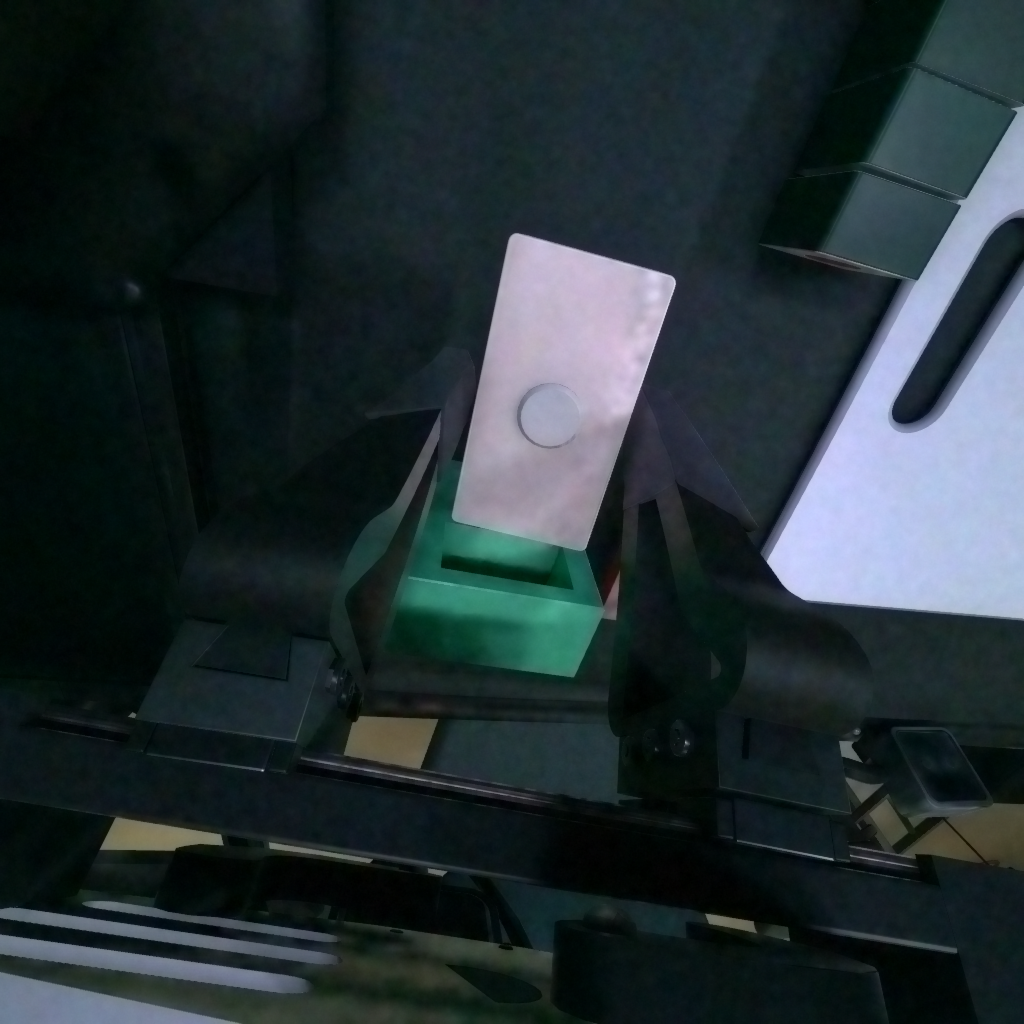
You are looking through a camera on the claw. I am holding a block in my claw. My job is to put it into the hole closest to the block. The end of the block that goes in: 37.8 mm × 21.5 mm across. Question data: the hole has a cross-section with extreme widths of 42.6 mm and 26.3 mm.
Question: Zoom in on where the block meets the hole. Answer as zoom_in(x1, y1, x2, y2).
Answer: zoom_in(230, 100, 850, 720)
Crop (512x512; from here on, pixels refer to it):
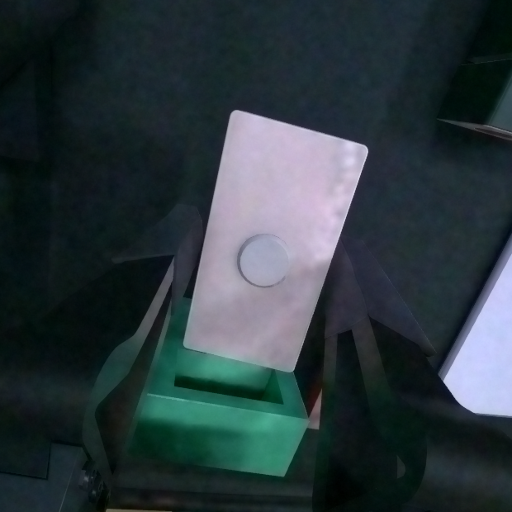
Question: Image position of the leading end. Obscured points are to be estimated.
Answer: [239, 346]
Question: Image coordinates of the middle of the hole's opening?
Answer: [228, 375]
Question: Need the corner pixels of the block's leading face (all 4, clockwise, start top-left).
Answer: [194, 319], [289, 345], [289, 376], [181, 347]
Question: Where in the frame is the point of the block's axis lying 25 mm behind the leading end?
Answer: [257, 281]
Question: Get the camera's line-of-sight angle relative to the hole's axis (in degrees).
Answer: 56
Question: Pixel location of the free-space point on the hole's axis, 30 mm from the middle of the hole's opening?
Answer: [248, 309]
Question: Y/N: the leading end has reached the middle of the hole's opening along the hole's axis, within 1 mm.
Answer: No
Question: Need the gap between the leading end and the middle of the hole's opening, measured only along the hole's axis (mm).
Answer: 20.3
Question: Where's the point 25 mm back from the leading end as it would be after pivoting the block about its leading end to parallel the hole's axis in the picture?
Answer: [259, 282]
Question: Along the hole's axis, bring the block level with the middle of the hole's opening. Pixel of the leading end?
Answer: [225, 390]
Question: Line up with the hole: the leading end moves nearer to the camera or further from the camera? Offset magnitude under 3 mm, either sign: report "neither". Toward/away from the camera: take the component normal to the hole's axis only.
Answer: Further
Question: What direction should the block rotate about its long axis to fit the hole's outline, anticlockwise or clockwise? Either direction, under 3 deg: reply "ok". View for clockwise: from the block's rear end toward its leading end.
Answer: Anticlockwise
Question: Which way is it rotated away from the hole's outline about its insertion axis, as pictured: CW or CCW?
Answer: CW
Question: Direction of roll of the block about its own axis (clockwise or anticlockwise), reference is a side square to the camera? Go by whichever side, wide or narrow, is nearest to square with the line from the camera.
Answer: Anticlockwise
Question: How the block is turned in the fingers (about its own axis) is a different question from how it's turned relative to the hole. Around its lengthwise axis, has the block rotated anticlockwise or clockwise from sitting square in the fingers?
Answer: Clockwise
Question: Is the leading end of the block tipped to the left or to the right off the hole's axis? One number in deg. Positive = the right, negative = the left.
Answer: 1
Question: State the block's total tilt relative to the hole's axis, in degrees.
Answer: 1
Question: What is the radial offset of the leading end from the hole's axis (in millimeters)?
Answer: 10.9
